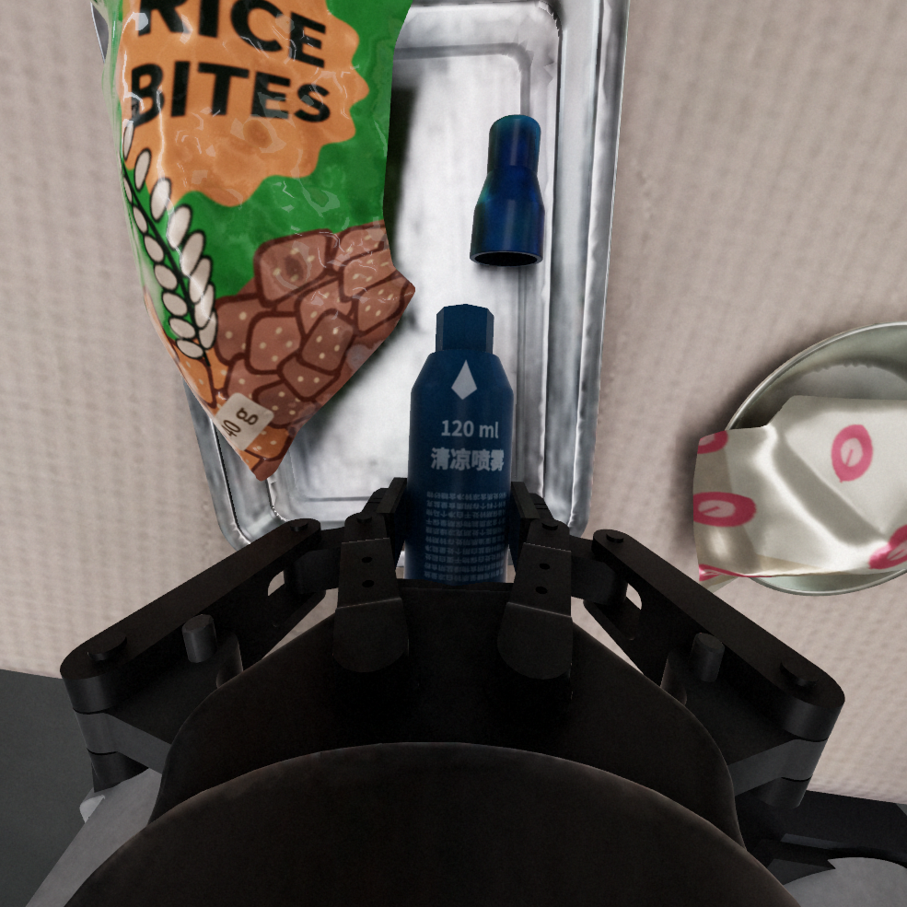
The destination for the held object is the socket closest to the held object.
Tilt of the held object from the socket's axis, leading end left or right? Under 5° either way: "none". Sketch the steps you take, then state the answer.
Leading end at (465, 315)
50 mm back along its center line: (460, 437)
If it were straight, that would be at (459, 433)
The difference has a component of 2.3 px right
At about 2.33 px/mm, that's 2.3 / 2.33 = 1.0 mm
Its back end leans asin(1.0 / 50) = 1° that way, so its leading end points left
=> none
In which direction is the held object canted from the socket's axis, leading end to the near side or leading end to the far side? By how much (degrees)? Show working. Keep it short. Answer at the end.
If it were straight, the held object would be seen about 86° from end-on
It's seen about 70° from end-on
Its back end leans 86 - 70 = 16° to the near side, so its leading end points to the far side
=> 16° to the far side
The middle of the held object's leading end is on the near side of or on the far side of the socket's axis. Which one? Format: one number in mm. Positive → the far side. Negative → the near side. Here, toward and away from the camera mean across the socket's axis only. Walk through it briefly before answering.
Leading end at (465, 315), socket at (505, 259)
Gap along the axis ≈ 21.6 mm
Pushed straight in, it lands at (467, 256)
Its miss has a component of 2.2 px to the near side
Scale that way ≈ 0.56 px/mm
Offset = 2.2 / 0.56 = 3.9 mm
=> -3.9
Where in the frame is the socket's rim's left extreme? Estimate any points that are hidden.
(474, 258)
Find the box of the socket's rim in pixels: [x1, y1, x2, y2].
[474, 252, 537, 266]
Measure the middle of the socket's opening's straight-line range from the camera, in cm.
16.4 cm
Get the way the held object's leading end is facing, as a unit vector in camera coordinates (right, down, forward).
[0.04, -1.00, -0.01]
